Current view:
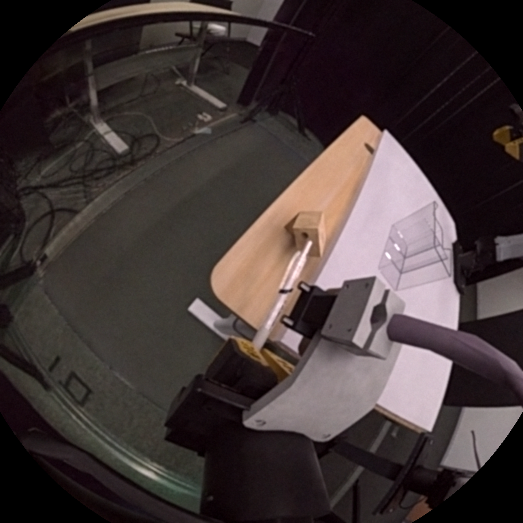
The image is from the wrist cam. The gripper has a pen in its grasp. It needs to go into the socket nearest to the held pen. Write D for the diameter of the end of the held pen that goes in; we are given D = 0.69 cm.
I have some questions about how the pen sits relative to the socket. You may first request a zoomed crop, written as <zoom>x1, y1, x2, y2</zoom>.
<zoom>270, 190, 370, 290</zoom>
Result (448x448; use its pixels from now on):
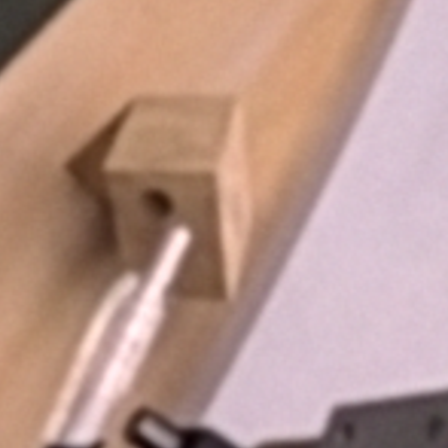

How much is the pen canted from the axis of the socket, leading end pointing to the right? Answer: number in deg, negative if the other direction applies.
6

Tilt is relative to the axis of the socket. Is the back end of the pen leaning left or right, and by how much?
Left, 6°

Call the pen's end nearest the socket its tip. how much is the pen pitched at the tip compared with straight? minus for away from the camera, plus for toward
+24°

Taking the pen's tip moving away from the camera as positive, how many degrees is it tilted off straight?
-24°

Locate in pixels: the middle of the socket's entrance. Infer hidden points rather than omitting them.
(155, 203)

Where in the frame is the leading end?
(183, 226)

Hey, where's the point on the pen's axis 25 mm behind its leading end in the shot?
(137, 320)

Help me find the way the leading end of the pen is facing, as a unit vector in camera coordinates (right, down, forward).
[0.47, -0.84, 0.25]

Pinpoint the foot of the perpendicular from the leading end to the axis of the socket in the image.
(152, 211)

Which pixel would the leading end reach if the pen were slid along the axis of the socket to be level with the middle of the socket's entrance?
(186, 218)
